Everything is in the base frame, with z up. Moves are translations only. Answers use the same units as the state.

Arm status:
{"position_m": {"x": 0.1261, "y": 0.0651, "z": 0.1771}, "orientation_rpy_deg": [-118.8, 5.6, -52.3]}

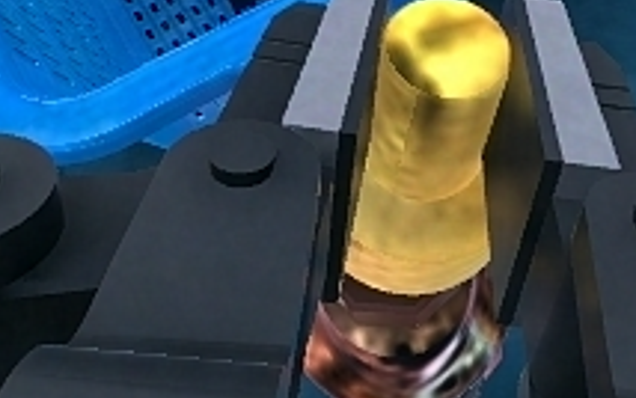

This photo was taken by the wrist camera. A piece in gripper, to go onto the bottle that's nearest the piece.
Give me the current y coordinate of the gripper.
0.0651
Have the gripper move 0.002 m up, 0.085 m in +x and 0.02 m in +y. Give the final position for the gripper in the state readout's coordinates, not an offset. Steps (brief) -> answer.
Now at {"x": 0.1261, "y": 0.0651, "z": 0.1771}
Move by {"x": 0.0850, "y": 0.0200, "z": 0.0020}
x: 0.1261 + 0.0850 = 0.2111
y: 0.0651 + 0.0200 = 0.0851
z: 0.1771 + 0.0020 = 0.1791
Answer: {"x": 0.2111, "y": 0.0851, "z": 0.1791}
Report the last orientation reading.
[-118.8, 5.6, -52.3]
